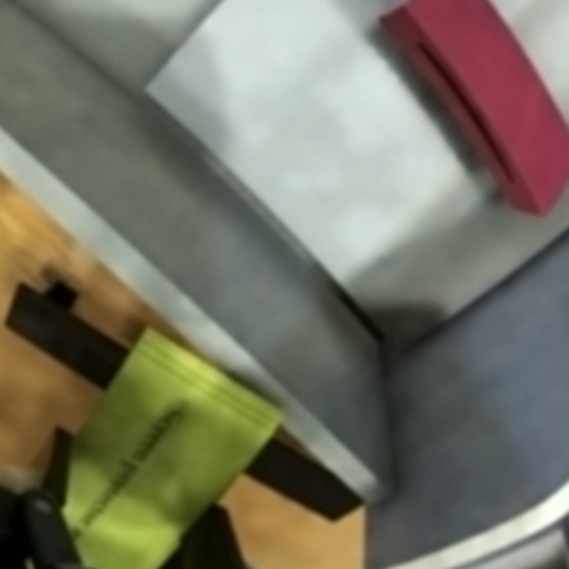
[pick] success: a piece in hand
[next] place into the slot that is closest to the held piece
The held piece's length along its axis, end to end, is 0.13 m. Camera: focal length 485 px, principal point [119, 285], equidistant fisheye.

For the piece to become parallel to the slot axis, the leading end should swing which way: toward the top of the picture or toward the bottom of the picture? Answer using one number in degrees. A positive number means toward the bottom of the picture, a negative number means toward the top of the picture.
12

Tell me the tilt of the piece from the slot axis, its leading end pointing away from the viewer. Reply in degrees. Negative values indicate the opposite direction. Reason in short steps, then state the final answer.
If it were straight, the piece would be seen about 100° from end-on
It's seen about 100° from end-on
Its rear end leans 100 - 100 = 0°
So: 0

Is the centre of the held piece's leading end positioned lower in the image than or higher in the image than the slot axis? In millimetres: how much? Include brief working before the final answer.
Leading end at [222, 372], slot at [473, 114]
Gap along the axis ≈ 124.9 mm
Pushed straight in, it lands at [472, 112]
Its miss has a component of 2.5 px toward the top of the picture
Scale that way ≈ 2.91 px/mm
Offset = 2.5 / 2.91 = 0.9 mm
So: 0.9 mm higher

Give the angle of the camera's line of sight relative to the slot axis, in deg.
58
